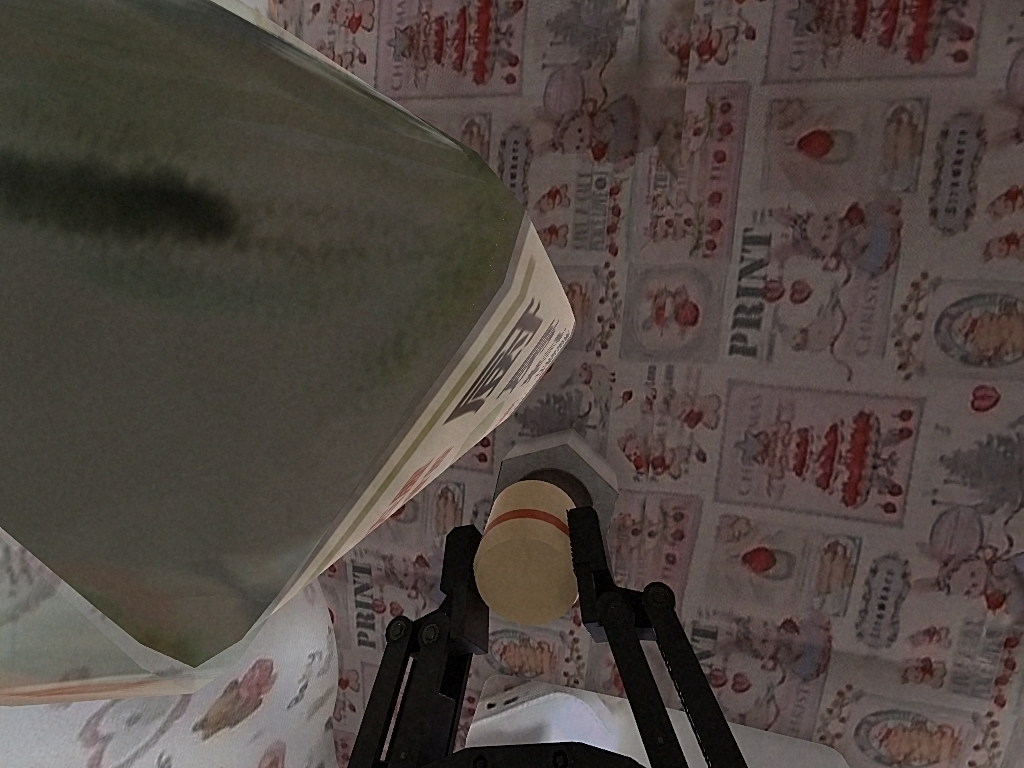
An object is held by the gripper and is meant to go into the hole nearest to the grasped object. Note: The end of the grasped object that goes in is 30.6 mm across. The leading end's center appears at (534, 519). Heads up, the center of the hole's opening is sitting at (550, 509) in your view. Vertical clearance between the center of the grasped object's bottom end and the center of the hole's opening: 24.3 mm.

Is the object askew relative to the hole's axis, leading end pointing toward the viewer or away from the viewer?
Toward
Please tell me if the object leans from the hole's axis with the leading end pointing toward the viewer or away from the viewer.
Toward
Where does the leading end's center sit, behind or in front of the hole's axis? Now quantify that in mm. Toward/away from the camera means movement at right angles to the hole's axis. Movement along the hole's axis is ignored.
In front, 3.9 mm
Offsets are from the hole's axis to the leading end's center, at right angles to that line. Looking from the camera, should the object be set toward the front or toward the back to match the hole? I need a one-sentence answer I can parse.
It should be set toward the back.
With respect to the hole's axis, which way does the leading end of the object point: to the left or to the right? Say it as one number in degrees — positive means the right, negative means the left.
-7
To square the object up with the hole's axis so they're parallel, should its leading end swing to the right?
Yes
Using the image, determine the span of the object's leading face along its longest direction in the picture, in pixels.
88 px
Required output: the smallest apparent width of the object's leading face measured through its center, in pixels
76 px
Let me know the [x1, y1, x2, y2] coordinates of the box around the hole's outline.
[509, 467, 593, 550]
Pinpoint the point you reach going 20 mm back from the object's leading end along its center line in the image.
(529, 557)
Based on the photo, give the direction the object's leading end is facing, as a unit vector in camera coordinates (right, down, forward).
[0.13, -0.25, 0.96]
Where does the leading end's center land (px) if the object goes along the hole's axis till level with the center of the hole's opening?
(543, 496)
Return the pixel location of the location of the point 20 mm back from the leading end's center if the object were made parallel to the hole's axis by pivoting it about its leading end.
(524, 545)
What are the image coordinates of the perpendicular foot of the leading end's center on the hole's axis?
(543, 534)
